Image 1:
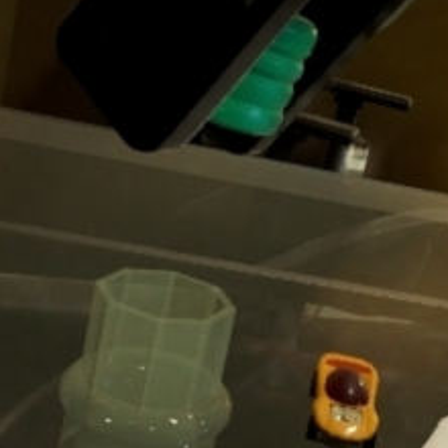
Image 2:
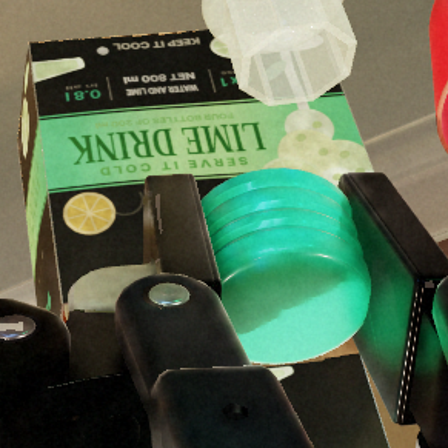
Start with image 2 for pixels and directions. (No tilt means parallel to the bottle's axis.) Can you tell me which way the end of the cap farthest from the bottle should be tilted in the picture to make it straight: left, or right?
Right
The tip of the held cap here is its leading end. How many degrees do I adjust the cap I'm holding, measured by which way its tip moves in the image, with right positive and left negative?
-3°
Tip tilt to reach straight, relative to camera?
11° toward the camera.
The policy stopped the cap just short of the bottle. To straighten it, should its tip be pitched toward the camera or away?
Its tip should be pitched toward the camera.
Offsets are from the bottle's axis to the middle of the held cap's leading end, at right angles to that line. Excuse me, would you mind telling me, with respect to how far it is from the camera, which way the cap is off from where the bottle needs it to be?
Too far from the camera
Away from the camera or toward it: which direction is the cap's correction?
Toward the camera.
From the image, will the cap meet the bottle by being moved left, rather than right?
No
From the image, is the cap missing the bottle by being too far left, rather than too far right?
Yes
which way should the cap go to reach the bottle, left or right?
right
